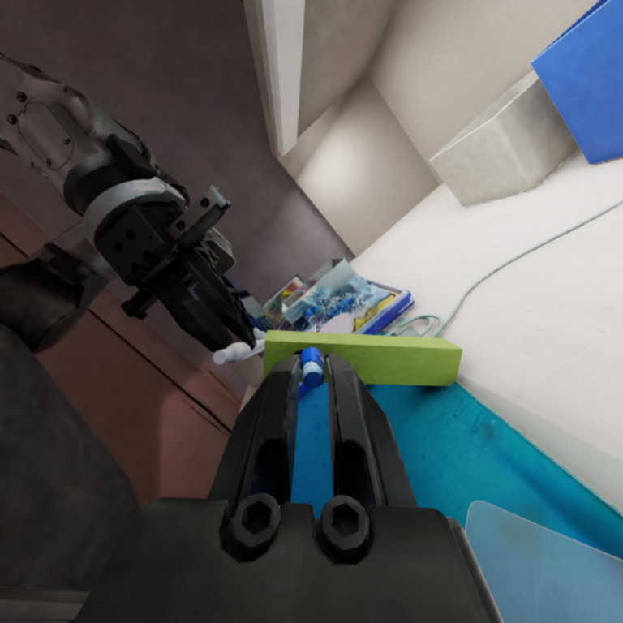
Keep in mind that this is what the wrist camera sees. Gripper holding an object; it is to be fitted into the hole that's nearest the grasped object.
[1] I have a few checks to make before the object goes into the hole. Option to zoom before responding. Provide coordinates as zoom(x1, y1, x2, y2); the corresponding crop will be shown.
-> zoom(260, 310, 360, 410)
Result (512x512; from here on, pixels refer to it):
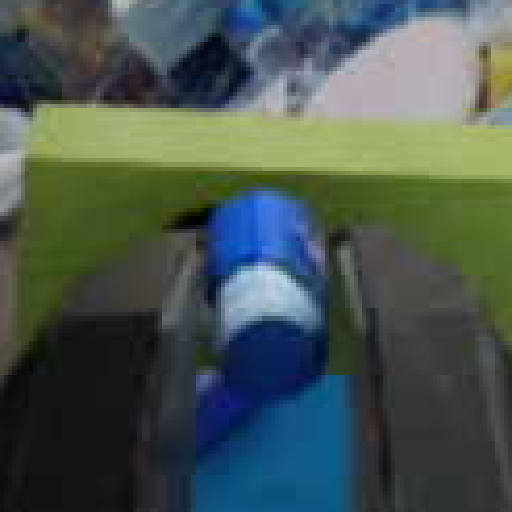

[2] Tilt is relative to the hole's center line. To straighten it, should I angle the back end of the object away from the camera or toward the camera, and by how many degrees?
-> Toward the camera, 4.1 degrees

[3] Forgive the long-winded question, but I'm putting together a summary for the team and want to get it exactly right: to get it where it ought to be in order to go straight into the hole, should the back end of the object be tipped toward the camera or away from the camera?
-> Toward

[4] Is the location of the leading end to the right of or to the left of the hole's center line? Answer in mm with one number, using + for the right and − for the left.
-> 4.6

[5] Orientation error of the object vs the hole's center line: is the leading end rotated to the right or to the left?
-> Right

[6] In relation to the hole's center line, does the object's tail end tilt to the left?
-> Yes

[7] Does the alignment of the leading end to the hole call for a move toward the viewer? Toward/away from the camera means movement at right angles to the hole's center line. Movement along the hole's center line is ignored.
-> No

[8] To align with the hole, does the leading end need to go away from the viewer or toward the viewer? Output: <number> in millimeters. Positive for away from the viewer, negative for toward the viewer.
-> 3.8

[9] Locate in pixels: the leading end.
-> (262, 243)

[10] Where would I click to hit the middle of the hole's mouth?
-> (216, 267)

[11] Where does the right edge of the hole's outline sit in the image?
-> (281, 254)

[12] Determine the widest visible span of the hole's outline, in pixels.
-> 132 px

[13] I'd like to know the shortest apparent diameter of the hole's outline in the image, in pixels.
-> 120 px

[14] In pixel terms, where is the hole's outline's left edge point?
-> (151, 279)

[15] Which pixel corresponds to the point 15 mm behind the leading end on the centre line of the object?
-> (269, 330)

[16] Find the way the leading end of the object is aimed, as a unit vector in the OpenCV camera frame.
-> [-0.04, -0.29, 0.96]

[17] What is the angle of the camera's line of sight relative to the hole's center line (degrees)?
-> 23.8°

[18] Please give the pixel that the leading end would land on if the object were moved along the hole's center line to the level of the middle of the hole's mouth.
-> (256, 221)
